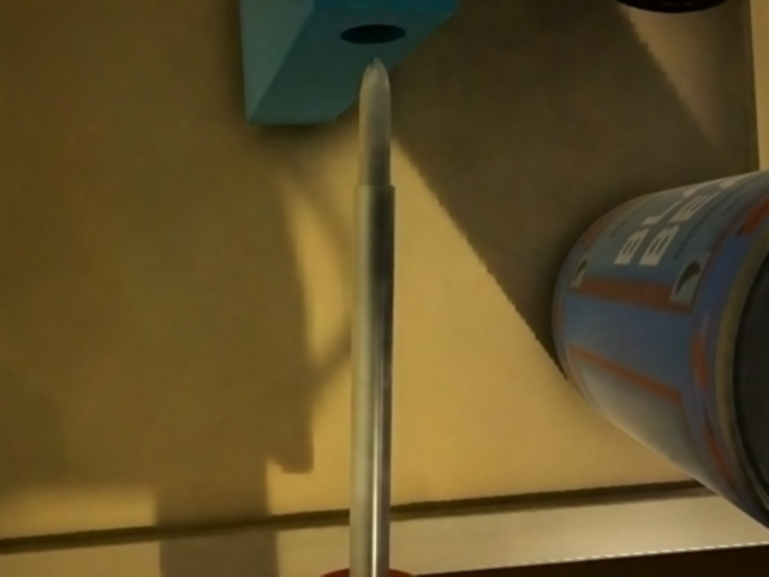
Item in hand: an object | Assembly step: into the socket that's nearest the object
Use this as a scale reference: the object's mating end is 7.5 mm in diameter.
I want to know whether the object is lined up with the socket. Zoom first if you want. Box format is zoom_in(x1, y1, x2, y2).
zoom_in(230, 10, 500, 280)
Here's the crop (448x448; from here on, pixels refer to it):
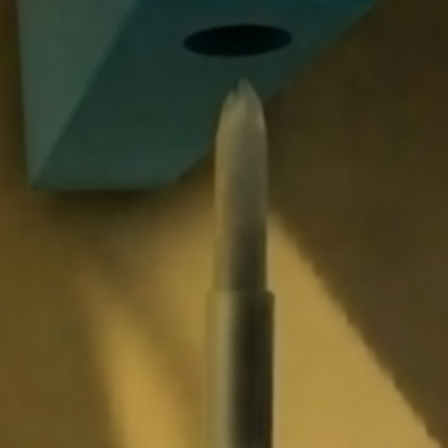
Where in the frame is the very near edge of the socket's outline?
(236, 24)
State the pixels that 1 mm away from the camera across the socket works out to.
2.7
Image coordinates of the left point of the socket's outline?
(182, 44)
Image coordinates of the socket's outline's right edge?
(292, 38)
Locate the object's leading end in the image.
(242, 79)
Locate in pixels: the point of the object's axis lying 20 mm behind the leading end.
(240, 272)
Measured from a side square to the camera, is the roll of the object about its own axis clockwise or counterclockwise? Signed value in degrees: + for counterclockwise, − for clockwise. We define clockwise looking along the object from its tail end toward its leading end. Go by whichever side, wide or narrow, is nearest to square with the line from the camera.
-16.1
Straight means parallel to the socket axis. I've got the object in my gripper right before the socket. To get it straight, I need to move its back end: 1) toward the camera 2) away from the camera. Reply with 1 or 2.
1
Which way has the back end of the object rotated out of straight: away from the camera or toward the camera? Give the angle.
Away from the camera, 4.2°
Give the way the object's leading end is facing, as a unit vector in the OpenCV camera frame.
[0.01, -0.99, -0.11]
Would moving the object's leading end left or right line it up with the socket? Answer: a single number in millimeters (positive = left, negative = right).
0.2
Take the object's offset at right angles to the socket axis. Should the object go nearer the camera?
No
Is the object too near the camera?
Yes
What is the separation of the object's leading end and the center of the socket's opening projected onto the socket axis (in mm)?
5.2
